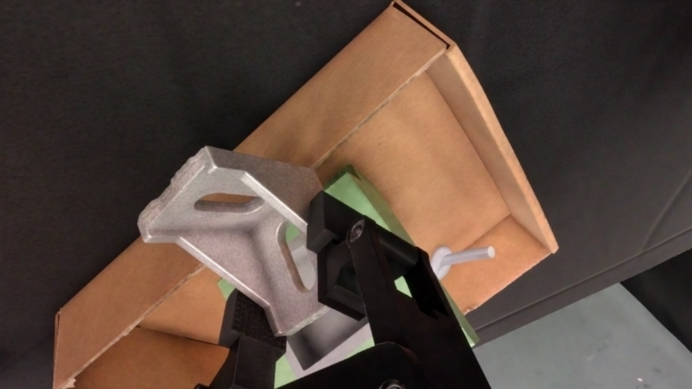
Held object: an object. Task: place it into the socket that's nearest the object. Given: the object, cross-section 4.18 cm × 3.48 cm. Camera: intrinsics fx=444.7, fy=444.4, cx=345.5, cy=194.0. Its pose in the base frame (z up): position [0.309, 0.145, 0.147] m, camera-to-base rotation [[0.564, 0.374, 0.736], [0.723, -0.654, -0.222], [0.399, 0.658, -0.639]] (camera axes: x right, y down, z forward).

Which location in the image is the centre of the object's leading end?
[305, 247]
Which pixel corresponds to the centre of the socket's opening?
[310, 299]
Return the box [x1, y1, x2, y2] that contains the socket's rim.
[254, 231, 374, 372]
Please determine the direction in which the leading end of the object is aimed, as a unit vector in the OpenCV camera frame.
[0.61, 0.08, 0.79]
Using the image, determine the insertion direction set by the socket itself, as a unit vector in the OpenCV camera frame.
[0.38, 0.21, 0.90]
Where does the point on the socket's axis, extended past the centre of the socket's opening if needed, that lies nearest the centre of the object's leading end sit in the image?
[249, 300]
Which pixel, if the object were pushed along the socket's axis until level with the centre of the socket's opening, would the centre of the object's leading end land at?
[355, 258]
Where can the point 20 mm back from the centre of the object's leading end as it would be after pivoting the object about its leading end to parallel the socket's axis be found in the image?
[271, 240]
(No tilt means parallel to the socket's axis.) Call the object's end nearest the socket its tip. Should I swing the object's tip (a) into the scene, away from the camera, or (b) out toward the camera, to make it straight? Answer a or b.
a
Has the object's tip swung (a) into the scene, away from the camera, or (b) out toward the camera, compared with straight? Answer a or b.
b
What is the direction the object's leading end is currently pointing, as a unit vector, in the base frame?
[0.95, 0.21, -0.21]
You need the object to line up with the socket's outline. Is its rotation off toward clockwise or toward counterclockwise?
It's off toward clockwise.
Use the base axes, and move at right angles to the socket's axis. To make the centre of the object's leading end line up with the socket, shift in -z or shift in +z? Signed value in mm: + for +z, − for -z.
2
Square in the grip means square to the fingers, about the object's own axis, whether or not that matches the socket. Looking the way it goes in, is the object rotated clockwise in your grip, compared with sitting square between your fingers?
Yes
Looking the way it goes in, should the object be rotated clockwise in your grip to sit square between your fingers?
No
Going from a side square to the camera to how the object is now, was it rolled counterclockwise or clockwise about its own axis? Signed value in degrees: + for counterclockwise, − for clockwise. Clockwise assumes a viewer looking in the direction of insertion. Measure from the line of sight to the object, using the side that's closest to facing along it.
29
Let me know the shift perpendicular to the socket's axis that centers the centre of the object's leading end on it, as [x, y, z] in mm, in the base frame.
[-1.1, -25.3, 1.6]
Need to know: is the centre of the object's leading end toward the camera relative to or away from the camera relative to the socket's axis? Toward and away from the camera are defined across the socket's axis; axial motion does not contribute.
toward
